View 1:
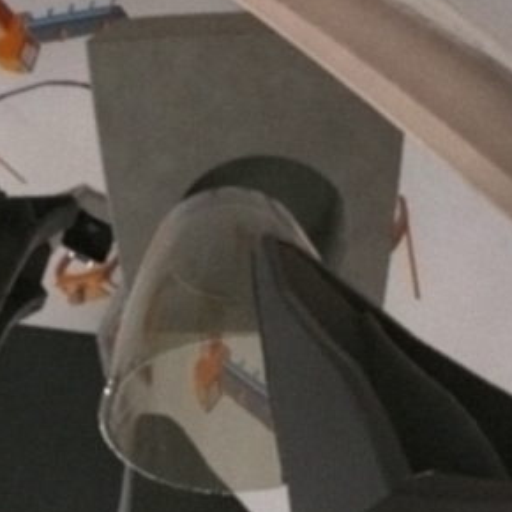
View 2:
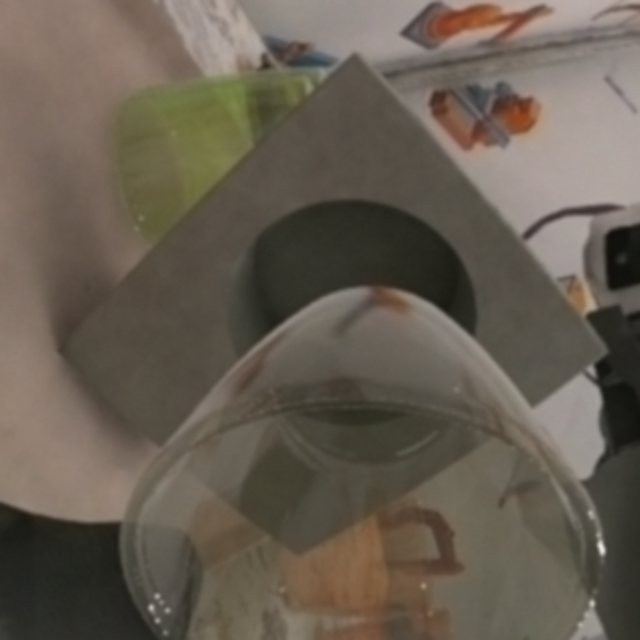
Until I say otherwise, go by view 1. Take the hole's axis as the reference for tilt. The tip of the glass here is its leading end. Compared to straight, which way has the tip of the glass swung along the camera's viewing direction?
Toward the camera
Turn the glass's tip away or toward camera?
away
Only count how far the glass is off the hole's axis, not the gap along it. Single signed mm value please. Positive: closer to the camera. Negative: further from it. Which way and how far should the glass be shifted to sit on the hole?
-2
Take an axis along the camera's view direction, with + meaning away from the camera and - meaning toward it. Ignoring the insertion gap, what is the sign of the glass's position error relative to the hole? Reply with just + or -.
-
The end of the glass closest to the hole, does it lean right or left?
It leans left.
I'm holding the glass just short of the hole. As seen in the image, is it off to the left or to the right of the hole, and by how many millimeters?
To the left, 13 mm
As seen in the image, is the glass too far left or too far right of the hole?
Too far left
